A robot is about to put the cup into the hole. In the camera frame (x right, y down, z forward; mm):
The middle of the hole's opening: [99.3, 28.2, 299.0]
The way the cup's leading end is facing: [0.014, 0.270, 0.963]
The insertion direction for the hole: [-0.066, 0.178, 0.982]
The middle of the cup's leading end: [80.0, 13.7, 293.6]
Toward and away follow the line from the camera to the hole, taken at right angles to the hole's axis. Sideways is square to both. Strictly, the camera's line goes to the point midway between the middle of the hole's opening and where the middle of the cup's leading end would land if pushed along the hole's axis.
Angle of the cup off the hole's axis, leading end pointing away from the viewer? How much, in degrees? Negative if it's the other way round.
+3
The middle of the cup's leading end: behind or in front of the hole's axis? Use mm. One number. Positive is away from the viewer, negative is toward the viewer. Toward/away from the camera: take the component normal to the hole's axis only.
-15.2
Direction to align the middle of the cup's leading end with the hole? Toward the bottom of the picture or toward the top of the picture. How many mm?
18.4 mm down
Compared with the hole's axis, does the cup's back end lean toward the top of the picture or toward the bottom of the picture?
Up
